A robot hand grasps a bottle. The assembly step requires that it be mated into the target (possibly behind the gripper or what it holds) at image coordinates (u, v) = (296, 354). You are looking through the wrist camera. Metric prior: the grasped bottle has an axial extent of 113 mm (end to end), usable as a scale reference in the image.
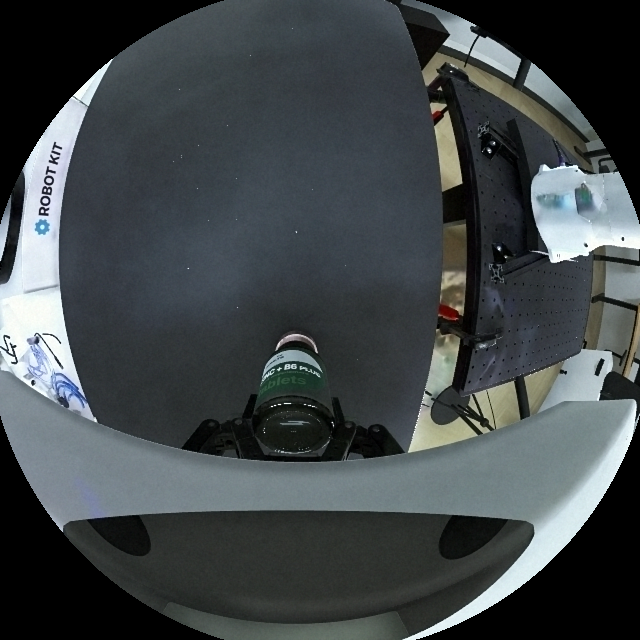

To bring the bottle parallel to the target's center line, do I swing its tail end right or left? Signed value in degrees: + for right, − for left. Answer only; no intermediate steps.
1
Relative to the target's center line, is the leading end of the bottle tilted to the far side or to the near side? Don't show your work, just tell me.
near side
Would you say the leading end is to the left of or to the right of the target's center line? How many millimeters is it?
0.4 mm left
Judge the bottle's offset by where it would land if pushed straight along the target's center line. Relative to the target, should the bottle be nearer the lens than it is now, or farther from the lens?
Farther
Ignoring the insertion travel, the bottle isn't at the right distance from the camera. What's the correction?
Move it farther from the camera.
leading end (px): [295, 359]
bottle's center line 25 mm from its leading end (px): [295, 370]
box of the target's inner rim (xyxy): [277, 336, 315, 371]
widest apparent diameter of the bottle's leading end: 41 px
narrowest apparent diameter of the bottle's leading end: 36 px
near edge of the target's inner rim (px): [296, 335]
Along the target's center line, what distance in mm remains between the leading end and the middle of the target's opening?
Hard to tell at this size: roughly 12 to 42 mm. A closer look would settle it.
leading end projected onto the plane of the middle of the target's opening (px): [296, 351]
